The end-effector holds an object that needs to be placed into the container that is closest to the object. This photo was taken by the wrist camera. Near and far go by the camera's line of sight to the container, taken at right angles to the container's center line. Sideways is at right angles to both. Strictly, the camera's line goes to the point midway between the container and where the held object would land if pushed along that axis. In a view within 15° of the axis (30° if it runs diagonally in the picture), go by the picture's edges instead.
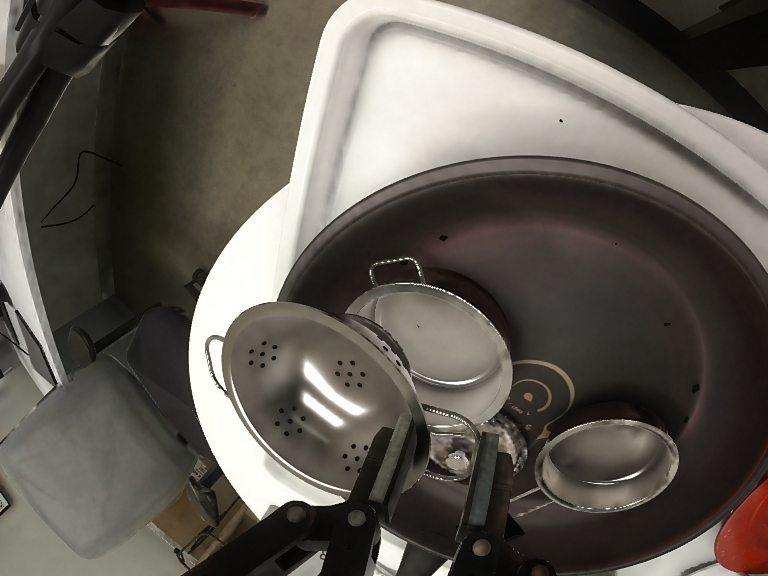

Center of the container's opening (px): (419, 366)
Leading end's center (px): (356, 366)
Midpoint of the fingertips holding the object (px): (446, 437)
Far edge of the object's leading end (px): (336, 400)
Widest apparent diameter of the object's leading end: 116 px
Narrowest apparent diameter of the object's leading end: 85 px
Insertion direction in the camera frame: [0.40, -0.44, 0.81]
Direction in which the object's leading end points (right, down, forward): [0.40, -0.35, 0.85]
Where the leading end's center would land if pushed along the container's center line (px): (380, 335)

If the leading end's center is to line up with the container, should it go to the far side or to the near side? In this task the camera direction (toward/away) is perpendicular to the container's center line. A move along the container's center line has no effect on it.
Far side

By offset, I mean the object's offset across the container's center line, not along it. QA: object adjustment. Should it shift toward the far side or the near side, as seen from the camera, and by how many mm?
Far side, 3.7 mm

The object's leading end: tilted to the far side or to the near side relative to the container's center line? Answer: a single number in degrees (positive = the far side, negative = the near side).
5

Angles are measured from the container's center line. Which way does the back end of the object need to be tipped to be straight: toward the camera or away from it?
The back end needs to be tipped away from the camera.
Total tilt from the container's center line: 6°
